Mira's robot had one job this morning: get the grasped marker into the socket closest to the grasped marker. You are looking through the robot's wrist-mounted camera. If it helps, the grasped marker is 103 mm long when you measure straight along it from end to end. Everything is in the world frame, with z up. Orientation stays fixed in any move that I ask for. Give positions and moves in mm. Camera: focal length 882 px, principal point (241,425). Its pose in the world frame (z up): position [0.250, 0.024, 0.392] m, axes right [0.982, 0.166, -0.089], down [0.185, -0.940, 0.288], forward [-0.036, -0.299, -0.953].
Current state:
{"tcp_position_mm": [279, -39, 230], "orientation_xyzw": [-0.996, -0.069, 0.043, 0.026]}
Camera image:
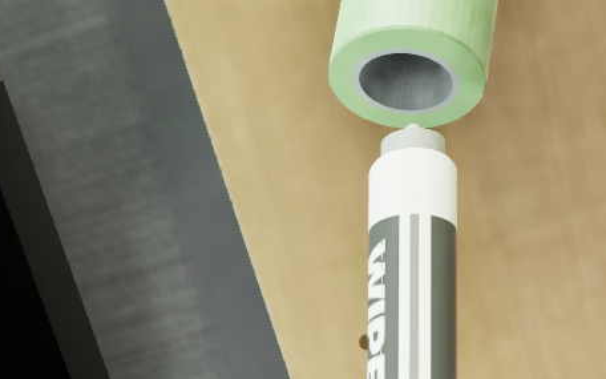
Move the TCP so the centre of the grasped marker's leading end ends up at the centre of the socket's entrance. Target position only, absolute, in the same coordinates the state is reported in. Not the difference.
[277, -30, 218]
